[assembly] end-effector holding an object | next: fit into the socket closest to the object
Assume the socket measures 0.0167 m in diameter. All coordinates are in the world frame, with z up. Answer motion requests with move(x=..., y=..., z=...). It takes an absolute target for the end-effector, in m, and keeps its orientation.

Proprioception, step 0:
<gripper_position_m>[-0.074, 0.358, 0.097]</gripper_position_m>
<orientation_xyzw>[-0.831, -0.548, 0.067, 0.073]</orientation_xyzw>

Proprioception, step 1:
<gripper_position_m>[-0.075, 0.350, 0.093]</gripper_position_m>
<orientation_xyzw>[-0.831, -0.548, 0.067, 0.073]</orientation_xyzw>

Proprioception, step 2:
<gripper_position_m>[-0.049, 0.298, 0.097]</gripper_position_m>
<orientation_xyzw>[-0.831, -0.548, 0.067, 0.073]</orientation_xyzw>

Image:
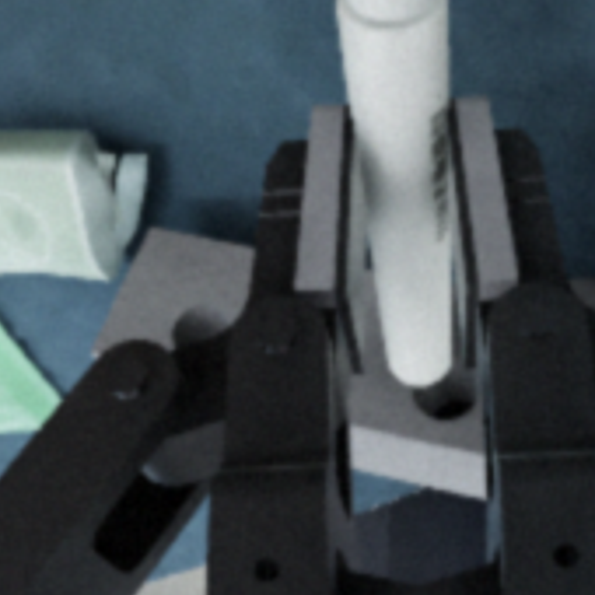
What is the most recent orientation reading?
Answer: [-0.831, -0.548, 0.067, 0.073]

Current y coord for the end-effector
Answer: 0.298 m
